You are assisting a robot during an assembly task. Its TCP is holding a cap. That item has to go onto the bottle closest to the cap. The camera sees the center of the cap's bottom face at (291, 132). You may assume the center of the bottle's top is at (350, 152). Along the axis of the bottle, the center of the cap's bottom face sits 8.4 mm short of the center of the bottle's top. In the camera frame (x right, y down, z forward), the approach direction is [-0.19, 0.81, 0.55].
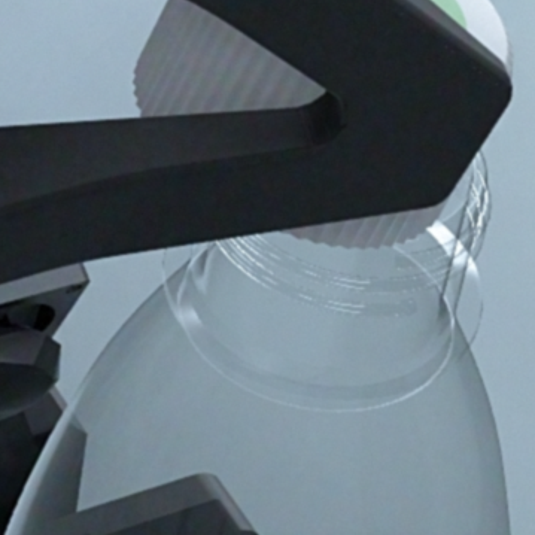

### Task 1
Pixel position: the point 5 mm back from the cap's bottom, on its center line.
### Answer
(312, 91)
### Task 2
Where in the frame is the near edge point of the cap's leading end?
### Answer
(272, 230)
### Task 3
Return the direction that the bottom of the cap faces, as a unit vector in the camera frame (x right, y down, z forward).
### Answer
[-0.42, 0.78, 0.46]
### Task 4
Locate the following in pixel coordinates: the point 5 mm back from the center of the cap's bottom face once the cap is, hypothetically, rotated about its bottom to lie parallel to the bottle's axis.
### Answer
(299, 90)
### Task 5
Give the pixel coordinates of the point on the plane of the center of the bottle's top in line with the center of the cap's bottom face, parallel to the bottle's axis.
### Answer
(277, 201)
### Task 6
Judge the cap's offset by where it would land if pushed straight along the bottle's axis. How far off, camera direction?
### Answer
9.6 mm too close to the camera.
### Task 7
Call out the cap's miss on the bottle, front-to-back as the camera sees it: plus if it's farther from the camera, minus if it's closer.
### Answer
-9.6 mm
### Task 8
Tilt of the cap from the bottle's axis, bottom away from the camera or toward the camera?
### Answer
toward
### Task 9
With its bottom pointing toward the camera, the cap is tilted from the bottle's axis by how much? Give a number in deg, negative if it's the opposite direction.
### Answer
5
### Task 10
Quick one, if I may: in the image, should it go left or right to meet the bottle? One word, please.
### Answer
right
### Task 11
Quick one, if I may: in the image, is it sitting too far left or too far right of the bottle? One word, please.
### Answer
left
